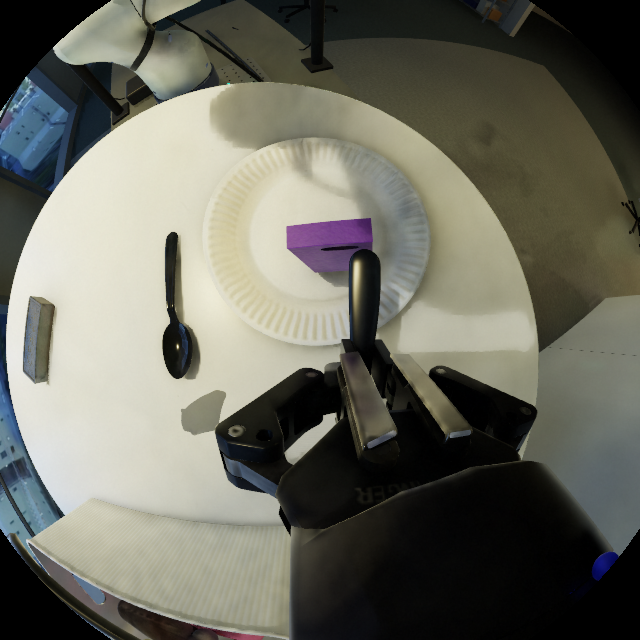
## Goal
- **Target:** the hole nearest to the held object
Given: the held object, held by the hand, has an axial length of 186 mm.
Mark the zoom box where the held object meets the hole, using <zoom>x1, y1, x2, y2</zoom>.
<zoom>280, 210, 450, 380</zoom>
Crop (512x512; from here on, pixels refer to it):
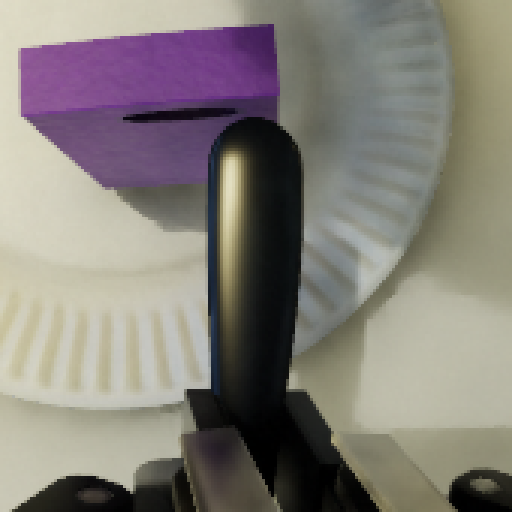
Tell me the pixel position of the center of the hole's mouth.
x=180, y=115
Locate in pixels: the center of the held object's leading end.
x=254, y=118
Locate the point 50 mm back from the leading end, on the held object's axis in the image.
x=251, y=355
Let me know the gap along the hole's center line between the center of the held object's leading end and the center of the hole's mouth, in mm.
2.6 mm
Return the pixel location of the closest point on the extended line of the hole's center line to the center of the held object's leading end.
x=180, y=126
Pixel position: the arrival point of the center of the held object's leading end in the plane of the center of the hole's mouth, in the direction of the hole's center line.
x=253, y=106
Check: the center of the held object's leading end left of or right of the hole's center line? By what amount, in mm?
right, 15.9 mm
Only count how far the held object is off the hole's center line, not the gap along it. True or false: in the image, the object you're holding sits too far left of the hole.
False
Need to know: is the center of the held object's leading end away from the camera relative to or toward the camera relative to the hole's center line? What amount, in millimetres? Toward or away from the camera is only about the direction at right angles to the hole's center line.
Can't tell exactly from this view: somewhere between 6.0 mm toward and 4.0 mm away. I'd look again from closer, or from another side.
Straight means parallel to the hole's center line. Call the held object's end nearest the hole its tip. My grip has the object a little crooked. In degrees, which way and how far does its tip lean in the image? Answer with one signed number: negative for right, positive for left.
-4°
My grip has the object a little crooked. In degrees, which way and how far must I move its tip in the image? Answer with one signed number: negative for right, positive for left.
4°
